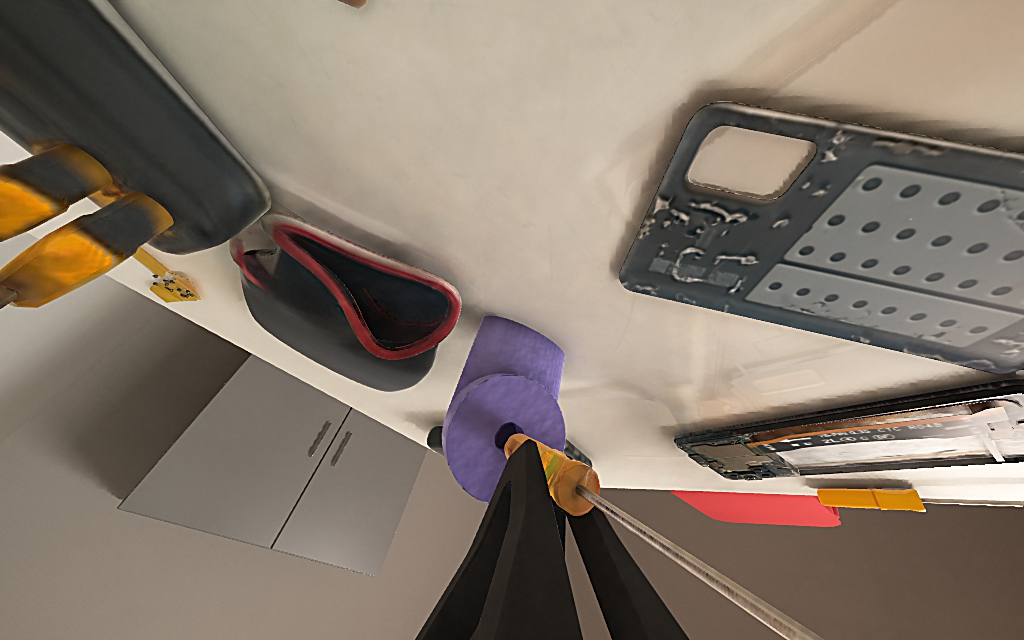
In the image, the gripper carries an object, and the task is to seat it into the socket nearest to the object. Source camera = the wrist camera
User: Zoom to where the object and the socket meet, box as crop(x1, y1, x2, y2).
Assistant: crop(470, 380, 580, 490)
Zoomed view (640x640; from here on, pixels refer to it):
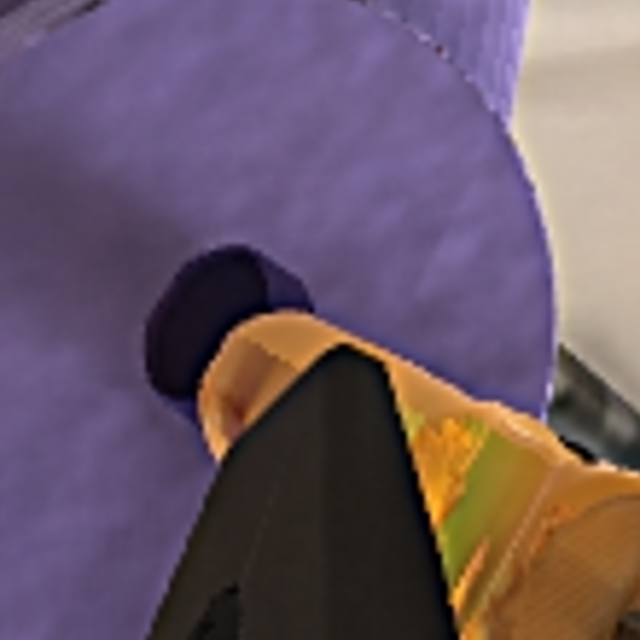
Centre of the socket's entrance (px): (231, 339)
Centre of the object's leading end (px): (269, 391)
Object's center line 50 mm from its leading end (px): (600, 614)
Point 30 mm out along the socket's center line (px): (387, 446)
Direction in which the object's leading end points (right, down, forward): [-0.32, 0.13, 0.94]
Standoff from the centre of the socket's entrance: 0.8 mm
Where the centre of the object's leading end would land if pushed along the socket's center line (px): (266, 389)
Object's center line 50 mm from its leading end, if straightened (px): (597, 628)
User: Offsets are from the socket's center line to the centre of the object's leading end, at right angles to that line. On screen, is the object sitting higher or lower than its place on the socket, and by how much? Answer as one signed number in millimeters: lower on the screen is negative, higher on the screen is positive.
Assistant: -3.8 mm
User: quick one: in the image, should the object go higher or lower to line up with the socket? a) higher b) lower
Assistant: a
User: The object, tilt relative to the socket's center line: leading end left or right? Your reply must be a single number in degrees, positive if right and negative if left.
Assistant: 0
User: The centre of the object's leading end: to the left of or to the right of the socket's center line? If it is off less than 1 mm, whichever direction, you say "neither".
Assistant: Right
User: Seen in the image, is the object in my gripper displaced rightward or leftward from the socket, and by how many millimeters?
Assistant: Rightward, 2.7 mm
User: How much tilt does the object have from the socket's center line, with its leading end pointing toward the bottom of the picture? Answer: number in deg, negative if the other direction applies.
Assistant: 1
